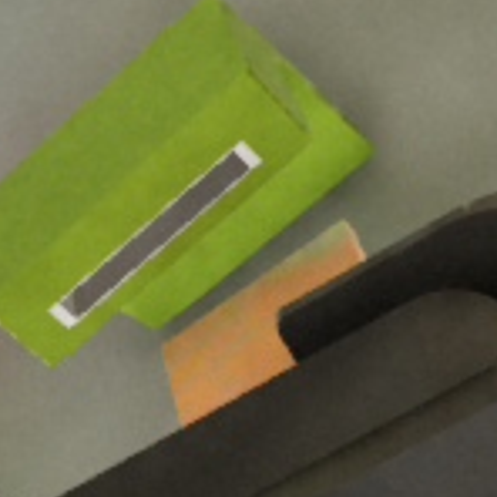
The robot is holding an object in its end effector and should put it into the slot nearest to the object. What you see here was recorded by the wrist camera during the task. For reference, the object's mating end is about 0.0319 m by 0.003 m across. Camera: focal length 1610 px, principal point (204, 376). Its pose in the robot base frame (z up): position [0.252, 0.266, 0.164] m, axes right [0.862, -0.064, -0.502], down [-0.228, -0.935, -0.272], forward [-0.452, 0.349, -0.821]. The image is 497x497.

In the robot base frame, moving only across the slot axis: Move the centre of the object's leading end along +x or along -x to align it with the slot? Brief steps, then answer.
Move right ≈ -11.2 mm, along [0.90, 0.22, -0.38]
Move to the far side ≈ -11.0 mm, along [-0.20, -0.57, -0.80]
x: -11.2 × 0.9 + -11.0 × -0.2 = -7.9 mm
=> -x
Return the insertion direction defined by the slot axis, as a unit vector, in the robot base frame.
[-0.39, 0.79, -0.47]
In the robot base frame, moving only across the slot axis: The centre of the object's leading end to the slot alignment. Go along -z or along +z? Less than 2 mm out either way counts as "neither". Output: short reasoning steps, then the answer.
Move right ≈ -11.2 mm, along [0.90, 0.22, -0.38]
Move to the far side ≈ -11.0 mm, along [-0.20, -0.57, -0.80]
z: -11.2 × -0.38 + -11.0 × -0.8 = 13.1 mm
=> +z
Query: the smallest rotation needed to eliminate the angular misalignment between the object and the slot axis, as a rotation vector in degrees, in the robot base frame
[-9, -2, 4]
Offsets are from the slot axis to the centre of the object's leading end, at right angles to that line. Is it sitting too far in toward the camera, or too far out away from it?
Too far out away from it
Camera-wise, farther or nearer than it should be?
Farther
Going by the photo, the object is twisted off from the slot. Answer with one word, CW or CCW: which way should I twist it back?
CCW
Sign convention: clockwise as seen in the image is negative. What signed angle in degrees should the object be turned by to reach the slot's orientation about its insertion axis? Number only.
3
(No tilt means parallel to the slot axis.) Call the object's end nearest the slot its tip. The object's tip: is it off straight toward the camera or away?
Toward, by 10°.
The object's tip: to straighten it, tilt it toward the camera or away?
Away, by 10°.
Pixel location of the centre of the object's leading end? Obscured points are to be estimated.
(255, 289)
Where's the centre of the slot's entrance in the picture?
(153, 236)
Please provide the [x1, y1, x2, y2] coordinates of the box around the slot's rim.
[58, 150, 251, 319]
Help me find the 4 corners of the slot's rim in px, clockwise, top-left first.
(58, 303), (233, 150), (251, 168), (77, 319)
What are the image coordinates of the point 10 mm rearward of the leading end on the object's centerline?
(270, 335)
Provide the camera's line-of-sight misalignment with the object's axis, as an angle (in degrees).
41 deg
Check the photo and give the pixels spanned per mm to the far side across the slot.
6.5
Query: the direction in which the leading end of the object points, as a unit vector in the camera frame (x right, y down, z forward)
[-0.19, -0.66, 0.73]
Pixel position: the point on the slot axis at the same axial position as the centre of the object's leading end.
(156, 247)
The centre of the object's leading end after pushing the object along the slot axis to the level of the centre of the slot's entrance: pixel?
(251, 278)
